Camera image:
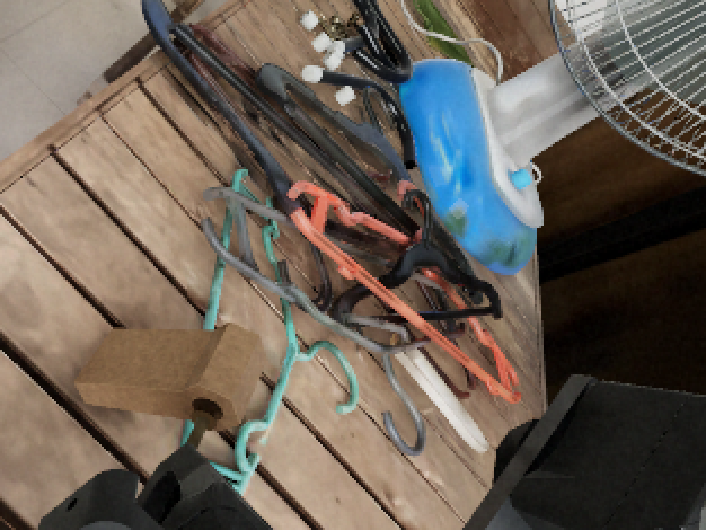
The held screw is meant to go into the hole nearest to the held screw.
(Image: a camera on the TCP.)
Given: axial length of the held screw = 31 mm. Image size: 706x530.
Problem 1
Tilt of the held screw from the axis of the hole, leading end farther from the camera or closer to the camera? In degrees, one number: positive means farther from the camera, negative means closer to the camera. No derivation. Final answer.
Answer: 4.9
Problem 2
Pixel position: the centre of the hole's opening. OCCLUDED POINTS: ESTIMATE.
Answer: (207, 409)
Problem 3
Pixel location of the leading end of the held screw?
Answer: (205, 414)
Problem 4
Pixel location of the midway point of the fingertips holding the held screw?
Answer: (182, 462)
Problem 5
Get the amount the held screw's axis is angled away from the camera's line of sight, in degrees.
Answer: 51.6°
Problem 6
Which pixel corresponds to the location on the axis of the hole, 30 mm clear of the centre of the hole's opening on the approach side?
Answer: (175, 477)
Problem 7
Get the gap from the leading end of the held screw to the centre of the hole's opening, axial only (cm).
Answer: 0.05 cm
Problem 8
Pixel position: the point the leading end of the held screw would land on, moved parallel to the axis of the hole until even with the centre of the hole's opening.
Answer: (206, 413)
